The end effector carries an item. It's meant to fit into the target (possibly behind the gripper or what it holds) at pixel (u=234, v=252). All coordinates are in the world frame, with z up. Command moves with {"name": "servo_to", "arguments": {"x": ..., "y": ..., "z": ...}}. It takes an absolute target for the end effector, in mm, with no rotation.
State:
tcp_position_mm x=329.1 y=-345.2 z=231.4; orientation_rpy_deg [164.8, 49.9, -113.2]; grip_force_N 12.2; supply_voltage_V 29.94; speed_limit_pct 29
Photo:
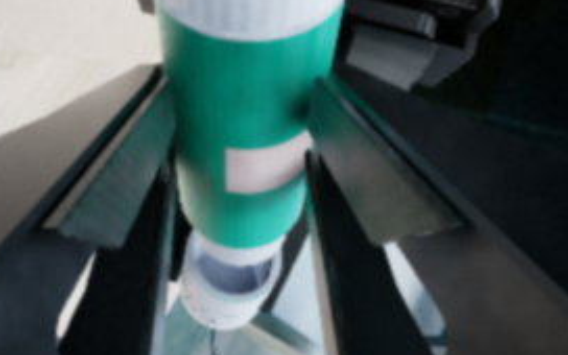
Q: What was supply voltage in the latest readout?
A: 29.94 V
